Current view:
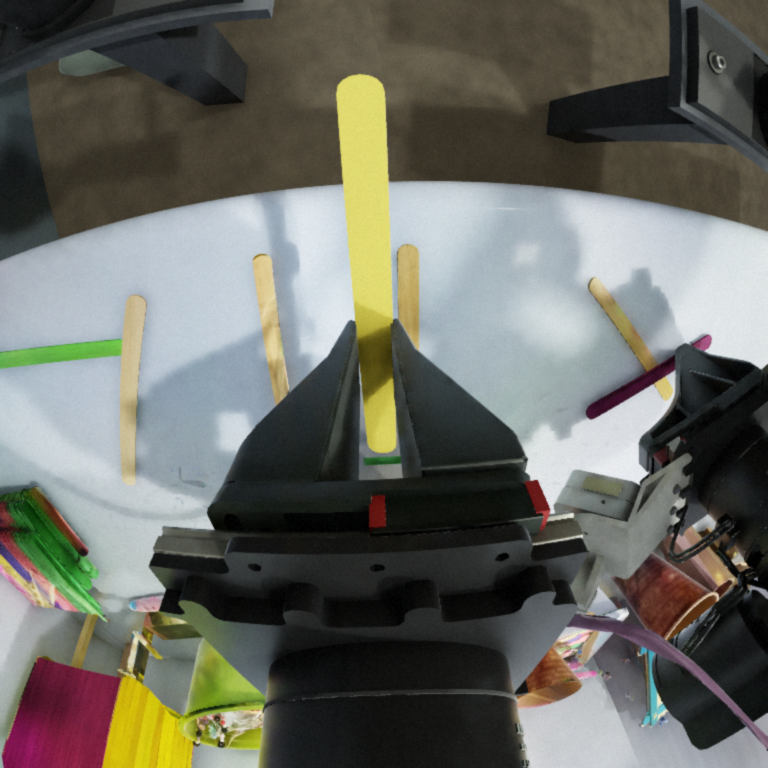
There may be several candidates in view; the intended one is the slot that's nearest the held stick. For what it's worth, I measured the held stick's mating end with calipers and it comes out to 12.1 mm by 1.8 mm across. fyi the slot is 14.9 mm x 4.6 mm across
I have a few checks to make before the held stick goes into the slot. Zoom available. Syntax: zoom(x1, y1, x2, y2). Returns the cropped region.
zoom(300, 360, 460, 520)
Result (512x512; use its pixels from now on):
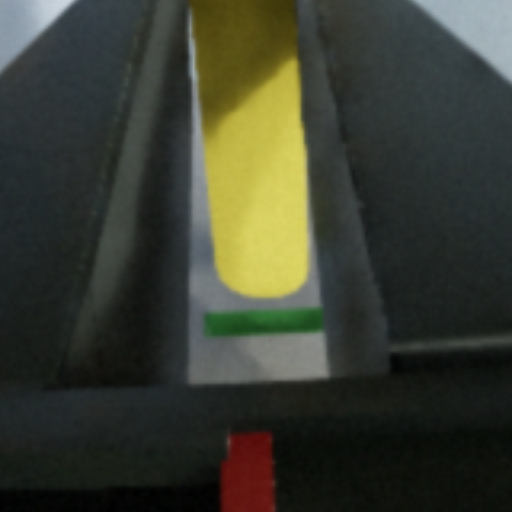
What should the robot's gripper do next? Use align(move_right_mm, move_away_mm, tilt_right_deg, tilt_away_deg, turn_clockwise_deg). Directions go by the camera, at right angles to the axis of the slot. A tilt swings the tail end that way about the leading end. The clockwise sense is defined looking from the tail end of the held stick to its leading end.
align(0.0, -0.1, 1, 0, -4)
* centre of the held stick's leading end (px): x=265, y=293
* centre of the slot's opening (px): x=266, y=322
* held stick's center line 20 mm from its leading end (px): x=256, y=163
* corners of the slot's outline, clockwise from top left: x=210, y=313, x=322, y=308, x=324, y=330, x=210, y=336
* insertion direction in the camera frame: [0.03, 0.88, 0.48]
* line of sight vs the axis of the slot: 50.1°
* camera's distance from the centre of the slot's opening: 16.8 cm
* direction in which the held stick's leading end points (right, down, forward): [0.05, 0.87, 0.48]
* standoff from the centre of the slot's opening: 4.8 mm
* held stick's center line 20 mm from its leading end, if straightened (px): x=260, y=163
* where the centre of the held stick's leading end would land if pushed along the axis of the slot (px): x=266, y=321
